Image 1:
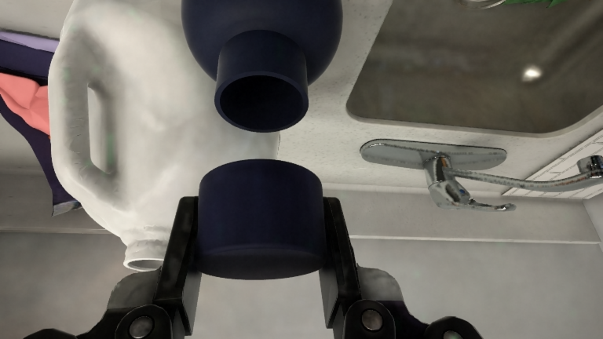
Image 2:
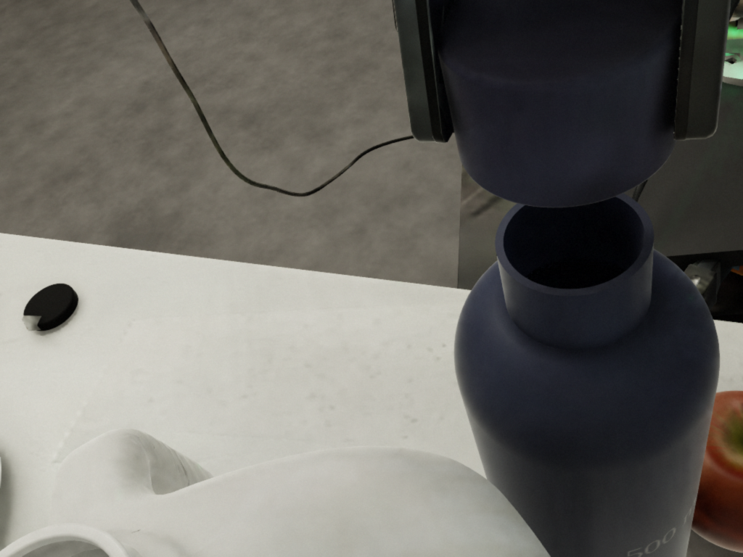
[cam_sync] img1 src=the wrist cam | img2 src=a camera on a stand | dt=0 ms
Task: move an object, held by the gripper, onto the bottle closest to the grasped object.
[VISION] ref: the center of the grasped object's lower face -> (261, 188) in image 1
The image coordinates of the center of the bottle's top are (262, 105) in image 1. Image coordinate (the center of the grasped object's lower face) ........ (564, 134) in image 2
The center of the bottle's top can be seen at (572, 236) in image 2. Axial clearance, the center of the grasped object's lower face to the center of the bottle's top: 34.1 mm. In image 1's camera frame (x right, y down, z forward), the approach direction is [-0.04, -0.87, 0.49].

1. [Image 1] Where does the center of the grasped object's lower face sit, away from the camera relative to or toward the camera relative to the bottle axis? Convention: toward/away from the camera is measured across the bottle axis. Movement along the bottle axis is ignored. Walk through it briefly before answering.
Image 1: leading end at (261, 188), bottle at (262, 105)
Image 2: leading end at (564, 134), bottle at (572, 236)
Let g be the gap along the axis, d the offset away from image 1's camera, and s the offset to the right in image 1
s ≈ 0.5 mm
In image 1 it looks 28.7 mm out along the axis: 0.77 g + 0.64 d = 28.7
In image 2 it looks 20.3 mm out along the axis: 0.68 g - 0.72 d - 0.11 s = 20.3
Solving: g = 34.0 mm, d = 3.9 mm
=> Away
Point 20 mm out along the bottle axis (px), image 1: (261, 148)
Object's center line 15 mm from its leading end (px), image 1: (261, 228)
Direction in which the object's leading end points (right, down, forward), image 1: [-0.05, -0.87, 0.48]
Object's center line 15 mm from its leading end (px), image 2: (560, 71)
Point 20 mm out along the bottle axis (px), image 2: (567, 173)
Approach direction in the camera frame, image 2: [0.25, 0.64, 0.73]
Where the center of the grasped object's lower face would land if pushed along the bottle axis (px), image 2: (572, 248)
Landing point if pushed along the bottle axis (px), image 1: (263, 112)
